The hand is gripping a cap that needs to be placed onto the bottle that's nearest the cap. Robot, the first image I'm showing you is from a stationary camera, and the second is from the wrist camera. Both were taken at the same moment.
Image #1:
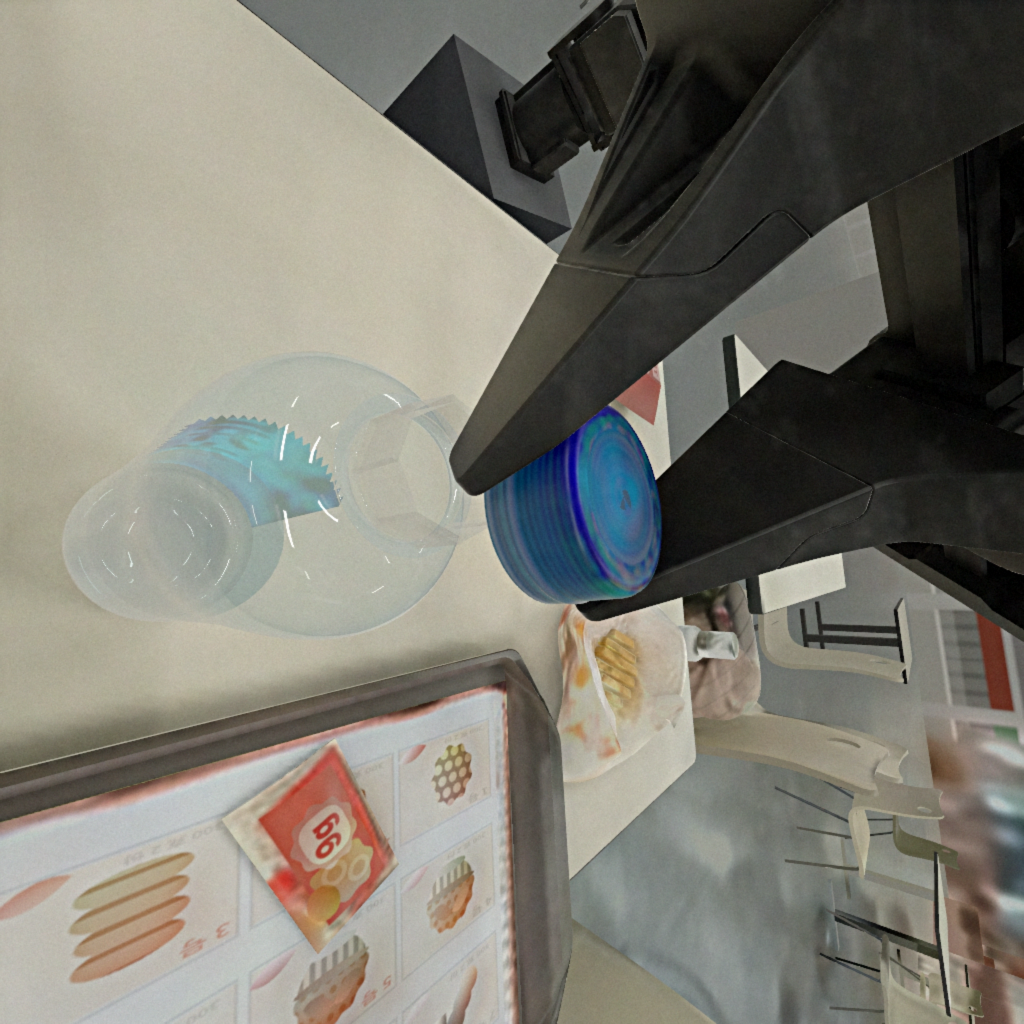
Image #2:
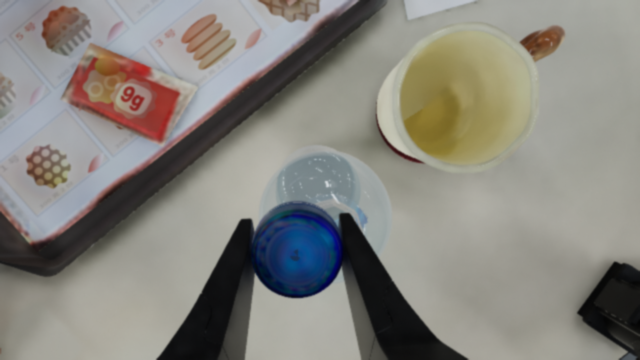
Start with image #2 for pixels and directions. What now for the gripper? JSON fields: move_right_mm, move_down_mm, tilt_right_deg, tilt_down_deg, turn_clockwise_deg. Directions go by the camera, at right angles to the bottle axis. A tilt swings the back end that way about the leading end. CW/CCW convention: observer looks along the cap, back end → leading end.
{"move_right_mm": 13.5, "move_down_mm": 0.6, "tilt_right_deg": -1, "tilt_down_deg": -3, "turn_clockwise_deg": 0}
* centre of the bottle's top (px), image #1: [455, 468]
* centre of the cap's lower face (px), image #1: [544, 512]
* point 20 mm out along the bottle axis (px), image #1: [543, 445]
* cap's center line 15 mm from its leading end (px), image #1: [620, 497]
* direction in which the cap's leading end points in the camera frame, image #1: [-0.76, 0.16, 0.63]
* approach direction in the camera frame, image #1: [-0.75, 0.12, 0.65]
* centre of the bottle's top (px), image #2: [331, 236]
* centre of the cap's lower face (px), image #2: [297, 242]
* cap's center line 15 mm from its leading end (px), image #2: [297, 255]
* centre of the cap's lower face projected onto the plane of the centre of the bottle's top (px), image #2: [297, 235]
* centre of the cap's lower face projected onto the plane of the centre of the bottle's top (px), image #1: [496, 519]
